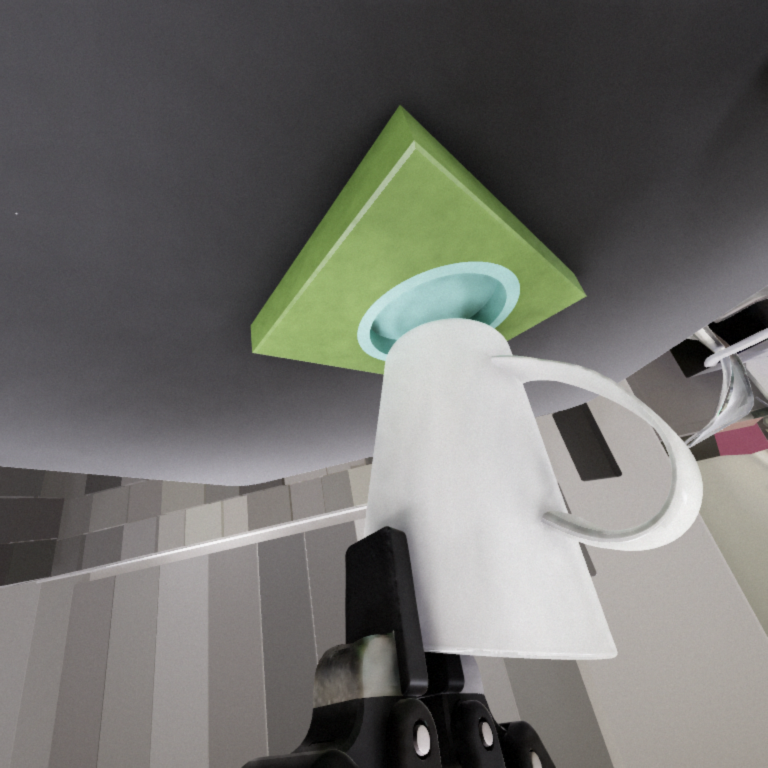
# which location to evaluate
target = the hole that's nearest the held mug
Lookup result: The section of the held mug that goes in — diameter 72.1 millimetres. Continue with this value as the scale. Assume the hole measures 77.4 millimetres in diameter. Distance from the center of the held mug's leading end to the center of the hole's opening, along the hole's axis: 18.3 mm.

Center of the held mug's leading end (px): [445, 362]
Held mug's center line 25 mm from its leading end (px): [449, 397]
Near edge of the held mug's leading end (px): [434, 318]
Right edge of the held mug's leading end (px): [508, 349]
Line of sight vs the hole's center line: 60°
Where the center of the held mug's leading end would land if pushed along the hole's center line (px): [436, 335]
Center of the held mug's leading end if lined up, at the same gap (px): [446, 351]
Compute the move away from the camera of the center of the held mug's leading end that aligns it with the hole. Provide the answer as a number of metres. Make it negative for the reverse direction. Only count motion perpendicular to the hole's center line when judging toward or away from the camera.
-0.0143
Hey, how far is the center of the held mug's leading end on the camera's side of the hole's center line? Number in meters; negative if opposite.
-0.0143
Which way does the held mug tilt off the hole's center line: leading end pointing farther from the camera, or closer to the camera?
Farther
